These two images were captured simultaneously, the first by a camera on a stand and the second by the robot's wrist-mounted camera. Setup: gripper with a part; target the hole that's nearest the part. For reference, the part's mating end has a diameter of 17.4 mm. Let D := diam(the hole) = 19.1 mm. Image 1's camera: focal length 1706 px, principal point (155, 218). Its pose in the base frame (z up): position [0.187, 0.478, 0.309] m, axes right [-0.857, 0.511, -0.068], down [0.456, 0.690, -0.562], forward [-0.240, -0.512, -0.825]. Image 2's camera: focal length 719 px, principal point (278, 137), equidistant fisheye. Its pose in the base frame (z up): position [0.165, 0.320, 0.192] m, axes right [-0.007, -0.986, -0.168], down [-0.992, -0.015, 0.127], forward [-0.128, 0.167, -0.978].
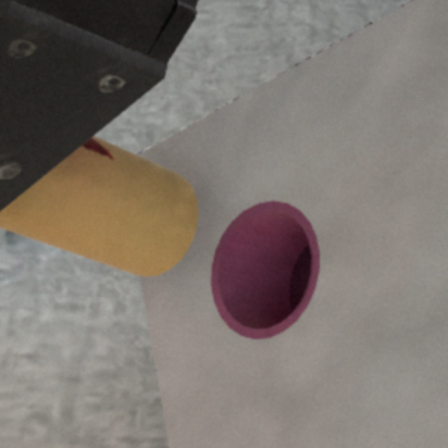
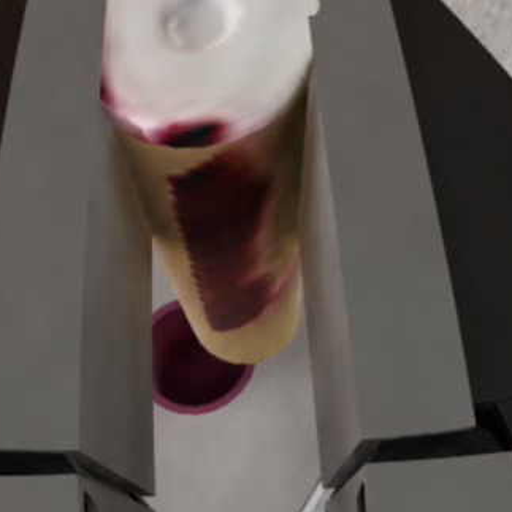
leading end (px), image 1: (156, 223)
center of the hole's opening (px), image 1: (264, 269)
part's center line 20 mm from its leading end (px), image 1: (69, 190)
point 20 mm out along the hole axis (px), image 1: (179, 249)
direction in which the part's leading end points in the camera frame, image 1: [0.64, 0.25, 0.72]
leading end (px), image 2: (245, 312)
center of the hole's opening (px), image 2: (194, 354)
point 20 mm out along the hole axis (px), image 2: (177, 313)
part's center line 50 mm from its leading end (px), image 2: (219, 160)
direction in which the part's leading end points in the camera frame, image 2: [0.01, 0.51, 0.86]
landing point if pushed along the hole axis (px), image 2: (251, 344)
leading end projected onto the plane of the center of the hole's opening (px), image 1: (223, 240)
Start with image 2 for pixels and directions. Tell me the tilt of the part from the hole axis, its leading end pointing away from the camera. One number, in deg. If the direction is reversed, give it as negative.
+5
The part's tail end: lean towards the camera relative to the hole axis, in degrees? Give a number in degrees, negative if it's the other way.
+5
